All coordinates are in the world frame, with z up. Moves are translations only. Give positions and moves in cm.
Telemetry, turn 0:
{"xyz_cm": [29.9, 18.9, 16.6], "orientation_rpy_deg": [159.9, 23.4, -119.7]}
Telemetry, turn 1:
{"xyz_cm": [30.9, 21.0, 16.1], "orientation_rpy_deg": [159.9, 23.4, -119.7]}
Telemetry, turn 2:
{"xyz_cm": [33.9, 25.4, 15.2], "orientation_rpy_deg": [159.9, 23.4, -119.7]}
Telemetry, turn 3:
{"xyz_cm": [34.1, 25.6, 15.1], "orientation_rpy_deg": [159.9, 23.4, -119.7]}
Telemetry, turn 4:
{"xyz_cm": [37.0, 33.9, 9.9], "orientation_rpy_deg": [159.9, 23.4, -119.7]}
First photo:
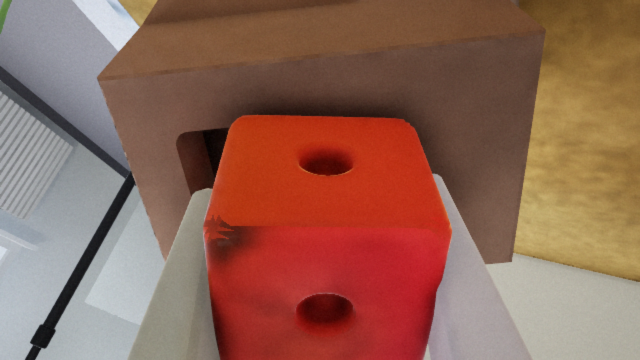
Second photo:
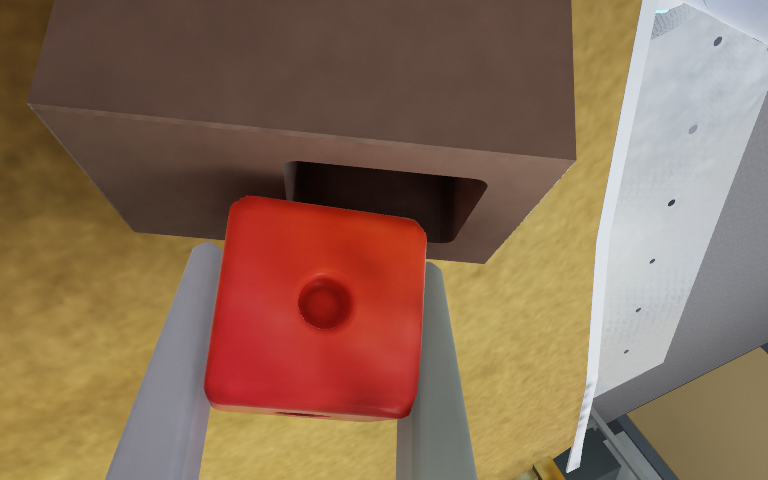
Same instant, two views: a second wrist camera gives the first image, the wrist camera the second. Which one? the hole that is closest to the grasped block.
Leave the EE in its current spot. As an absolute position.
[37.0, 33.9, 9.9]
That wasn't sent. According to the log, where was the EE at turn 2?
[33.9, 25.4, 15.2]
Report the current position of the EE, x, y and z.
[37.0, 33.9, 9.9]
